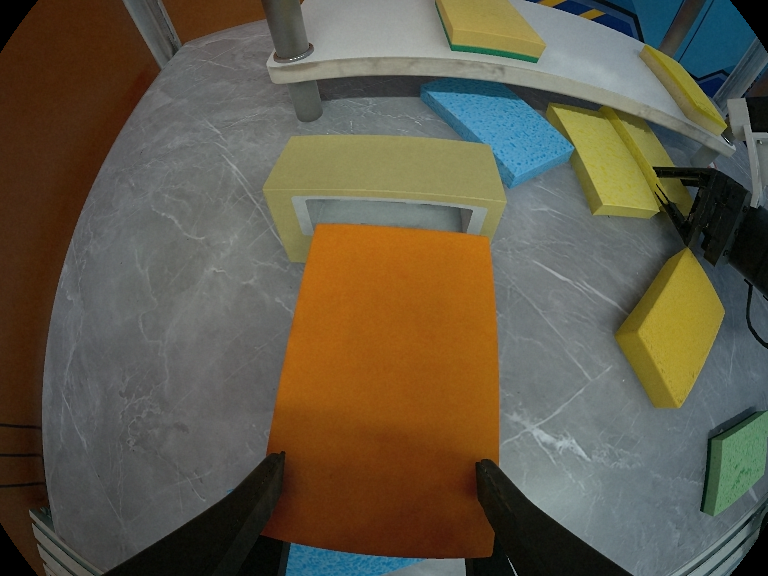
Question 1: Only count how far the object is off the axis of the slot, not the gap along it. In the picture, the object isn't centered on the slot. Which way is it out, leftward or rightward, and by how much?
Rightward, 7 mm
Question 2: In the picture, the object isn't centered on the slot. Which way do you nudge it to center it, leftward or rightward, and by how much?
Leftward, 7 mm
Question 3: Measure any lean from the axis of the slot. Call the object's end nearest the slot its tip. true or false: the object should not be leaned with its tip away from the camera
false
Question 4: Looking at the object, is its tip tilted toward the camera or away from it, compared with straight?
toward
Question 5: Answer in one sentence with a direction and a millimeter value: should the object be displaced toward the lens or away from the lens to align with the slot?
It should be displaced 2 mm toward the lens.
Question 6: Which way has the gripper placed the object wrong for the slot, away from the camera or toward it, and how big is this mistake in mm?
Away from the camera, 2 mm.
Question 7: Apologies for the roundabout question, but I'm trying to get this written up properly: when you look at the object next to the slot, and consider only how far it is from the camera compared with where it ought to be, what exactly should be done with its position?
Move it closer to the camera
